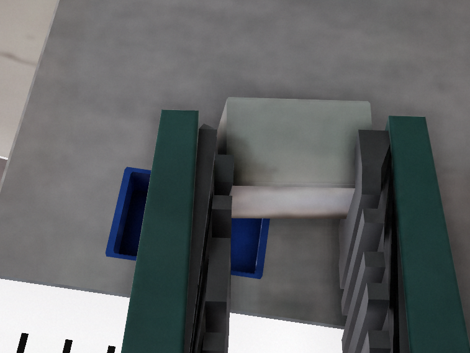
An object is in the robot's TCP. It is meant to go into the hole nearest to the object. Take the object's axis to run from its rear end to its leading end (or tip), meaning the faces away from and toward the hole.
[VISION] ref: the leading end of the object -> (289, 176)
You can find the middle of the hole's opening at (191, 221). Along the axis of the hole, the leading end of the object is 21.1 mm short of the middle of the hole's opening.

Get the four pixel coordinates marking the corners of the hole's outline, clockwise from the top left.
(131, 171), (266, 191), (255, 274), (112, 252)

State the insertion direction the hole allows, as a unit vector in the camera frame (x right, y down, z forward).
[-0.09, 0.54, 0.83]

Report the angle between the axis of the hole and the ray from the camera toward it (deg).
23 degrees

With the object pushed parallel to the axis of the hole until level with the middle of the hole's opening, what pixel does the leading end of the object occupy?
(274, 242)

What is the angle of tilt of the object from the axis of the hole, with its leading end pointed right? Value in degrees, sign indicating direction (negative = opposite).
1

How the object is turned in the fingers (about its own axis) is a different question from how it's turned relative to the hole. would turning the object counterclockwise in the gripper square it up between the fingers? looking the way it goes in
no

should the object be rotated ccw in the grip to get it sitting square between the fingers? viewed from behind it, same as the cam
no

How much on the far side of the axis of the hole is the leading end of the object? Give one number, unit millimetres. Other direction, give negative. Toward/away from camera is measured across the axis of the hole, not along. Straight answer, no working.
-1.5

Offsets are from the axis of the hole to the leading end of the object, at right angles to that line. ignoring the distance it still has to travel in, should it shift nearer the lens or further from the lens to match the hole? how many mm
further from the lens, 1.5 mm

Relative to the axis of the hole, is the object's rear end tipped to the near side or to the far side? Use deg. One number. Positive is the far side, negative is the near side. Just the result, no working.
-3

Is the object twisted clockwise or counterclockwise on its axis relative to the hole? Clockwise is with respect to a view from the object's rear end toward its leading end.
Counterclockwise

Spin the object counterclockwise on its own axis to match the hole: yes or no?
No

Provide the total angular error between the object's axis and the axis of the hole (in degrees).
3 degrees
